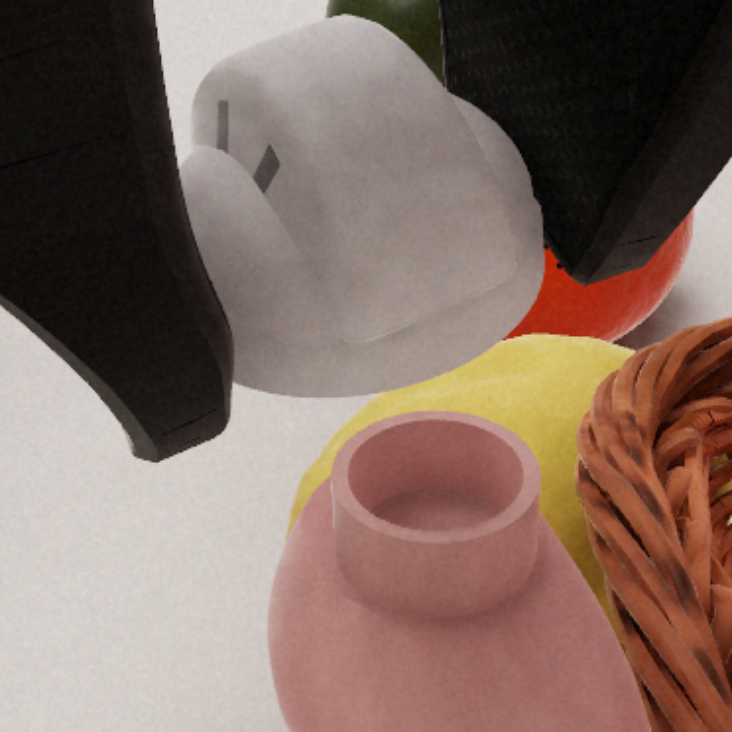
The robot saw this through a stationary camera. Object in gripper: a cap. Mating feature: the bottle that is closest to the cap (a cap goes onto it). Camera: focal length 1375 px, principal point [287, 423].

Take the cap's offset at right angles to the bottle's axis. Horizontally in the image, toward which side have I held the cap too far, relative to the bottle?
The left.
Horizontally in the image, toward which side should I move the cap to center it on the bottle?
The right.
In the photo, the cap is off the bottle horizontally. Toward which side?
The left side
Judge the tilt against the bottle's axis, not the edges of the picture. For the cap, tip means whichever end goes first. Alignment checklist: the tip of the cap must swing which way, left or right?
left
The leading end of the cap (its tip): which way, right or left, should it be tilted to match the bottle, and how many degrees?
Left, 5°
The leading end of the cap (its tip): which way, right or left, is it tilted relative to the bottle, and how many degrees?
Right, 5°
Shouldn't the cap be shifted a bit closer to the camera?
No
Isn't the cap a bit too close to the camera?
Yes
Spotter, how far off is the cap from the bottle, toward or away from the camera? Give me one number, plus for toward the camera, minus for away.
+8.3 mm
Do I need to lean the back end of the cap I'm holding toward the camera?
No.
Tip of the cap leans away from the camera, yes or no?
Yes
